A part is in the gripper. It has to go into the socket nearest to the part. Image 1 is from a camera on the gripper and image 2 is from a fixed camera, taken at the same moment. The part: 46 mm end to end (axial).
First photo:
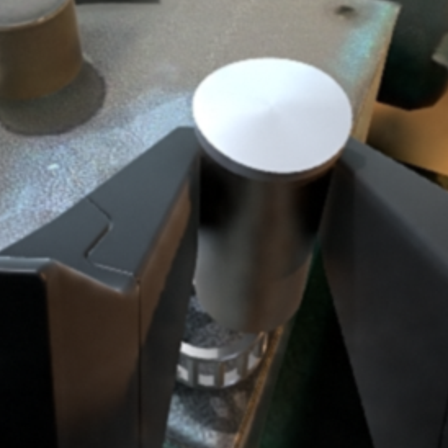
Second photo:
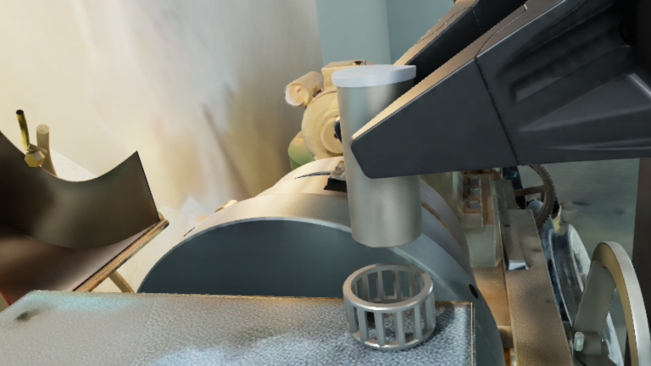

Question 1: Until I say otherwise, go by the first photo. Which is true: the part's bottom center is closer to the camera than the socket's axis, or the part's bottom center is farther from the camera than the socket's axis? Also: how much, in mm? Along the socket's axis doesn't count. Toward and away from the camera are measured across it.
2.5 mm closer
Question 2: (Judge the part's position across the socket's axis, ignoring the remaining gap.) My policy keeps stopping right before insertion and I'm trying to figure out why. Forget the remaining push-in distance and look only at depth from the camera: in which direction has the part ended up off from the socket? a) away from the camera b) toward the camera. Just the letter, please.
b
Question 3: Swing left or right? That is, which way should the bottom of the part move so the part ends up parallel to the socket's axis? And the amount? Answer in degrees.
1° right
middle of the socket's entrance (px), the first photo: (208, 298)
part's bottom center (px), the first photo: (248, 282)
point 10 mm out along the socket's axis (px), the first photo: (209, 271)
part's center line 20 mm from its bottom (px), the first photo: (256, 218)
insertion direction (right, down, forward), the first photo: [0.02, 0.76, 0.65]
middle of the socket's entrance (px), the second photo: (387, 283)
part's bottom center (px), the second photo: (387, 233)
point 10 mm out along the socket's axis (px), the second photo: (384, 250)
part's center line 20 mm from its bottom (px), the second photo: (381, 165)
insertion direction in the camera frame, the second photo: [0.12, 0.94, 0.33]
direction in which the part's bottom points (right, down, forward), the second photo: [0.11, 0.94, 0.31]
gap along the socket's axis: 11.5 mm
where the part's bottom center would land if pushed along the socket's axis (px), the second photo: (390, 269)
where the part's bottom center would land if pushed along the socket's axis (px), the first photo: (245, 313)
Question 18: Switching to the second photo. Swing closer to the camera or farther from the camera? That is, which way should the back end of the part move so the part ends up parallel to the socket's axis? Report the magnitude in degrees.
1° closer
